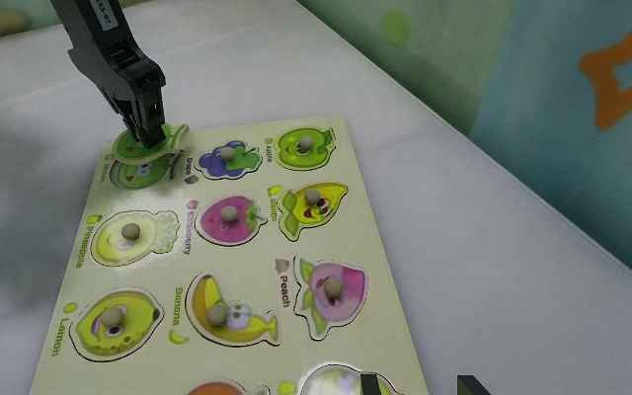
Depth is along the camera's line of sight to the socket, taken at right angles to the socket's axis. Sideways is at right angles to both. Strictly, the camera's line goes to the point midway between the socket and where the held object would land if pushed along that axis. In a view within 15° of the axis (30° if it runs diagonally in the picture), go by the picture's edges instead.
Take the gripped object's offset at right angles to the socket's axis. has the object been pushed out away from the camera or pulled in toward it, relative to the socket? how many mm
pushed out away from the camera, 2 mm
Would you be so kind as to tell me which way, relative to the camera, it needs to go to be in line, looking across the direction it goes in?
Toward the camera
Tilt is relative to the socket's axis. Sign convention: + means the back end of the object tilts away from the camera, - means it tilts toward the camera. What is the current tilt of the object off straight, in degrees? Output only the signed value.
+5.0
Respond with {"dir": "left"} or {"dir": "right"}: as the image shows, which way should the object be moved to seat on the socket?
{"dir": "left"}
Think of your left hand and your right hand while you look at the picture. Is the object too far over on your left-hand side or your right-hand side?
It's too far over on the right-hand side.
